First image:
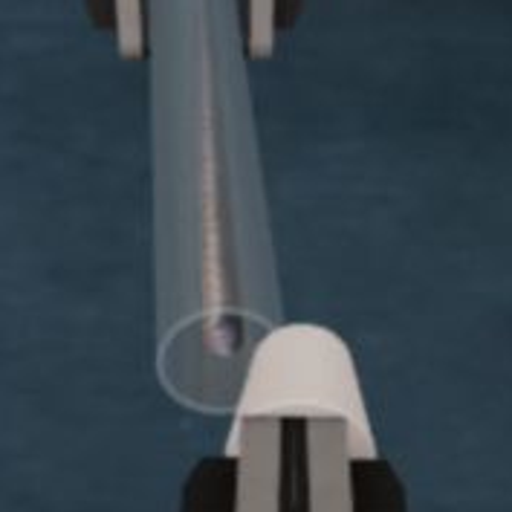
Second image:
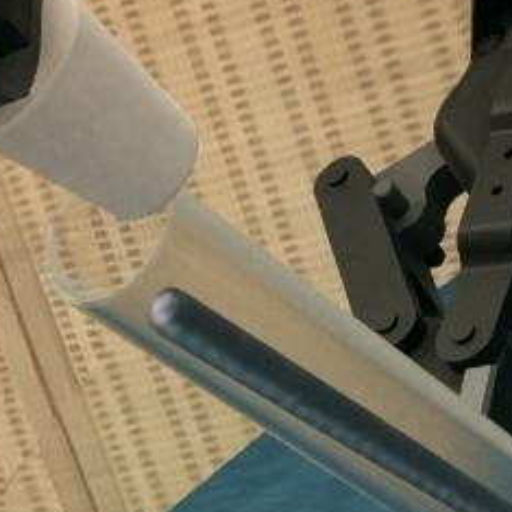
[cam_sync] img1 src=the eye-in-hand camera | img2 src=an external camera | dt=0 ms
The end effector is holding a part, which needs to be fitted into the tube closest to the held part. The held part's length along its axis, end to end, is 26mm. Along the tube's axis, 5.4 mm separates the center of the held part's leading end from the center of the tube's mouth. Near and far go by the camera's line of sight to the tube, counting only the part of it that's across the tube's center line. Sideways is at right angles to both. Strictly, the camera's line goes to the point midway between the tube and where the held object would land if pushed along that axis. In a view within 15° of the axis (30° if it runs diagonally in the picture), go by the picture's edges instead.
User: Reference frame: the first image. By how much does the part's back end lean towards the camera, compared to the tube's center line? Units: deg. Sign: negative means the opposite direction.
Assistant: +6
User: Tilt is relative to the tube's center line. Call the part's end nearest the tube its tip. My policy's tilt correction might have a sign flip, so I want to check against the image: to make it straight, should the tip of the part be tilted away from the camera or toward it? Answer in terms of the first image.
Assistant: The tip should be tilted toward the camera.
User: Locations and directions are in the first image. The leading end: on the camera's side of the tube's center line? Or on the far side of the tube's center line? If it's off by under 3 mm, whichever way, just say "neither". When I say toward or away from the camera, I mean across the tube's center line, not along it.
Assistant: neither
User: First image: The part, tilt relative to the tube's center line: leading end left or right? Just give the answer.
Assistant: right
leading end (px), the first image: [302, 365]
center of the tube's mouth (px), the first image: [223, 364]
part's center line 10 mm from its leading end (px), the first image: [301, 401]
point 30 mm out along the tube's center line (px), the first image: [236, 495]
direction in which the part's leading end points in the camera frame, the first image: [0.01, -0.61, 0.79]
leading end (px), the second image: [155, 169]
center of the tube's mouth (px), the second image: [104, 230]
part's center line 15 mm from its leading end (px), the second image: [73, 106]
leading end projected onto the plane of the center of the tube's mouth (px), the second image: [180, 189]
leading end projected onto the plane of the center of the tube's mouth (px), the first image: [298, 343]
